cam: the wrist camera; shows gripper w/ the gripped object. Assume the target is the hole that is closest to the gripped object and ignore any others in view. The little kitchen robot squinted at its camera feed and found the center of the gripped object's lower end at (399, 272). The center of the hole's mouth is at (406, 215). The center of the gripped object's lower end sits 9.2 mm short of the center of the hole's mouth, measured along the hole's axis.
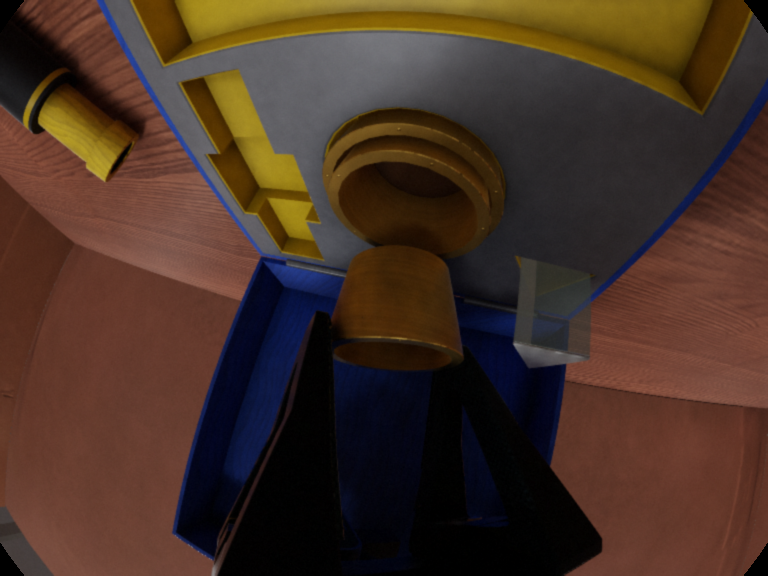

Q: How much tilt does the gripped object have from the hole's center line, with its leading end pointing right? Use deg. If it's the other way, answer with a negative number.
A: -10

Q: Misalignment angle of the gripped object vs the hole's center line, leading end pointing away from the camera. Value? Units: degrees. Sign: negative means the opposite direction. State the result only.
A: 3

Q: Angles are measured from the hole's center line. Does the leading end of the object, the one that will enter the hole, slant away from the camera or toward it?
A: away

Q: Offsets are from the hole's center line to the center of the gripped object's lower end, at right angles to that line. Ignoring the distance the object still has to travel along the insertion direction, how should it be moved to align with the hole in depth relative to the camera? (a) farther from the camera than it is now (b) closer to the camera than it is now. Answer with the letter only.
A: b

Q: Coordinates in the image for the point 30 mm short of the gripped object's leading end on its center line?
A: (392, 358)

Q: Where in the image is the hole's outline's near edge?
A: (419, 165)

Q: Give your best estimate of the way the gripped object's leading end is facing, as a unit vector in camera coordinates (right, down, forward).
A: [0.09, -0.90, 0.43]

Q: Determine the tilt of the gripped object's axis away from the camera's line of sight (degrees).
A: 61 degrees

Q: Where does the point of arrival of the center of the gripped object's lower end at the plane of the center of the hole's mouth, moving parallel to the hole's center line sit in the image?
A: (405, 249)
